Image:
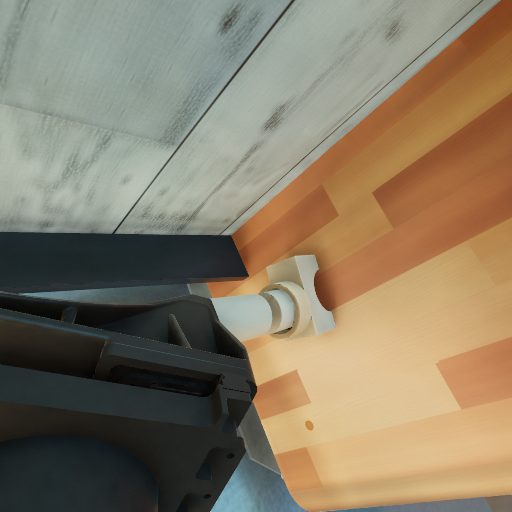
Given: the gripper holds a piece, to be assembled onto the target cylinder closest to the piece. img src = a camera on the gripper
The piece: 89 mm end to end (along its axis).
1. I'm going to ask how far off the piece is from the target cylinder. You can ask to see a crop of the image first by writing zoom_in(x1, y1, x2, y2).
zoom_in(190, 260, 290, 360)
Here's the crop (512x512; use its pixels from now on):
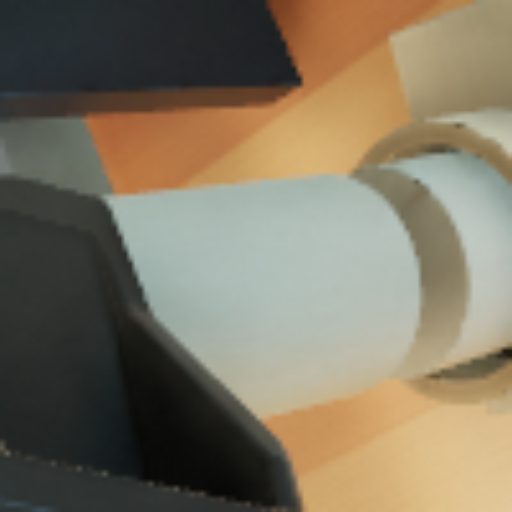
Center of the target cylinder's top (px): [384, 273]
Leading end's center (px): [335, 283]
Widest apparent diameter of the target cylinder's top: 217 px
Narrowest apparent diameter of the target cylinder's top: 160 px
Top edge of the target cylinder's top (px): [357, 168]
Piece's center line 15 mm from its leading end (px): [257, 297]
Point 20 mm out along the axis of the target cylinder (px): [284, 299]
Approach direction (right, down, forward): [0.65, -0.04, 0.76]
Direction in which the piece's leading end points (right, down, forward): [0.65, 0.01, 0.76]
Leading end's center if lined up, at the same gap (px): [338, 284]
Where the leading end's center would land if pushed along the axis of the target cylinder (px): [380, 271]
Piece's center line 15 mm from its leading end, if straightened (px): [257, 303]

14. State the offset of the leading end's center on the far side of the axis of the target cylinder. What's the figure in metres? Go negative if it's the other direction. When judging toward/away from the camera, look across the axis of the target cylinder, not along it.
0.0005
